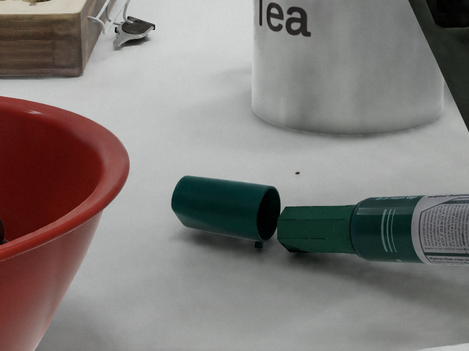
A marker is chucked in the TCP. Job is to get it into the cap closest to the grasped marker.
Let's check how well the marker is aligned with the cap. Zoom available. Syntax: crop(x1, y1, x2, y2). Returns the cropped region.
crop(190, 60, 450, 320)
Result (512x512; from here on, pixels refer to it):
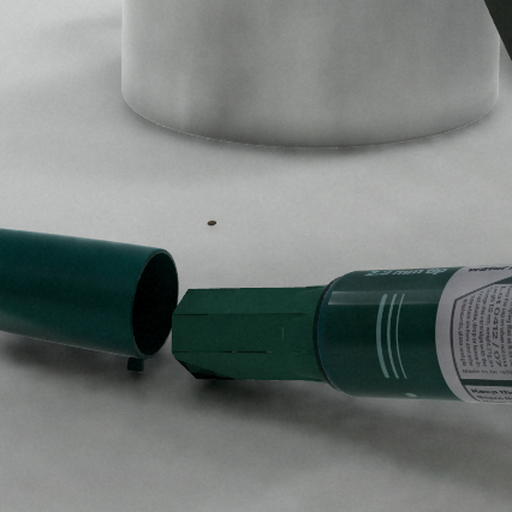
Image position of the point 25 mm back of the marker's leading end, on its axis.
(327, 334)
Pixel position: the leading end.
(199, 334)
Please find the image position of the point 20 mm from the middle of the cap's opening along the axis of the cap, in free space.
(266, 323)
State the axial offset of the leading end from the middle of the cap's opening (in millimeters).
8.4
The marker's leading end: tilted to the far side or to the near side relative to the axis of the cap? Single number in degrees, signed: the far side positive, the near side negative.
14
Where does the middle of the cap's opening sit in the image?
(154, 304)
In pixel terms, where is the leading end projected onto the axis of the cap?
(201, 312)
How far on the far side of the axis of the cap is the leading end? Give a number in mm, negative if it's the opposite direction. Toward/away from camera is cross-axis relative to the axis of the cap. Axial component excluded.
0.6
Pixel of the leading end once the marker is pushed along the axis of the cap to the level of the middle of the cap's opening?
(152, 326)
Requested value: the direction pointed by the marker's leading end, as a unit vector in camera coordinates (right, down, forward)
[-0.77, 0.03, 0.63]
